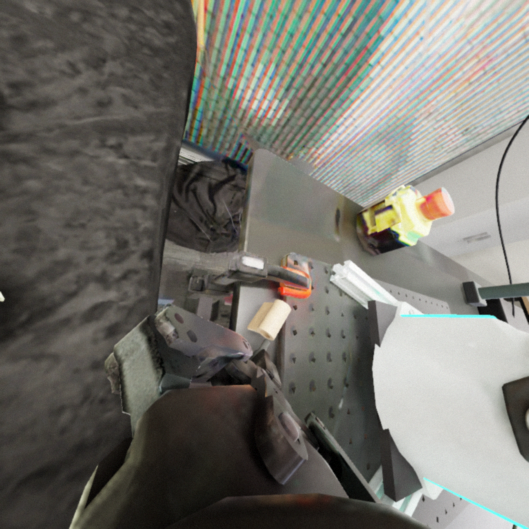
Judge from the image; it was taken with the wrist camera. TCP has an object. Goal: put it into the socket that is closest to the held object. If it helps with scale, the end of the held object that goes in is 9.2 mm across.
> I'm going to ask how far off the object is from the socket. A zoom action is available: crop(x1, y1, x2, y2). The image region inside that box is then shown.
crop(240, 290, 340, 390)
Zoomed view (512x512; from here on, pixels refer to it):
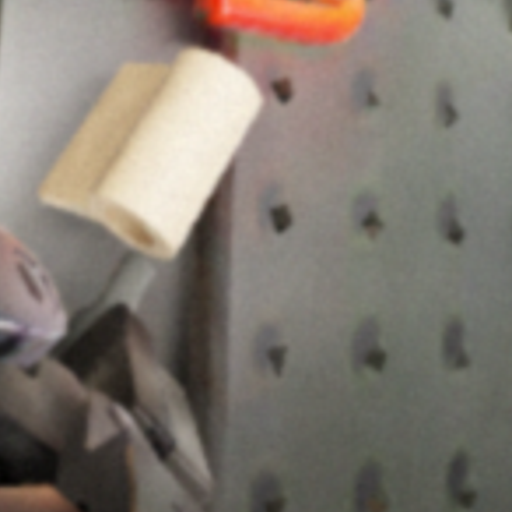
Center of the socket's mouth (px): (129, 227)
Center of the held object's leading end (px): (139, 261)
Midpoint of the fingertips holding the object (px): (109, 387)
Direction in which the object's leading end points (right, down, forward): [0.50, -0.61, 0.61]
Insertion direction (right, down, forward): [0.53, -0.67, 0.53]
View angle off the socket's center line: 75°
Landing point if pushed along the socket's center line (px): (149, 244)

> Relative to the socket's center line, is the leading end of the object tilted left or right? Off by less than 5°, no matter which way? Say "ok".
ok

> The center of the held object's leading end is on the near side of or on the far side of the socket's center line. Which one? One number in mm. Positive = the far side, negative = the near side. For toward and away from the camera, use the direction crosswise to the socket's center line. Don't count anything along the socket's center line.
2

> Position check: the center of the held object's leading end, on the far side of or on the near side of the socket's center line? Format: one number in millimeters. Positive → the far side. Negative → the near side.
2

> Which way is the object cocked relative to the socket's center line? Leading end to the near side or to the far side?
Far side

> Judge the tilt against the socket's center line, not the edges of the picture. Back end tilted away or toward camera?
toward
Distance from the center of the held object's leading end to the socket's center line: 5 mm
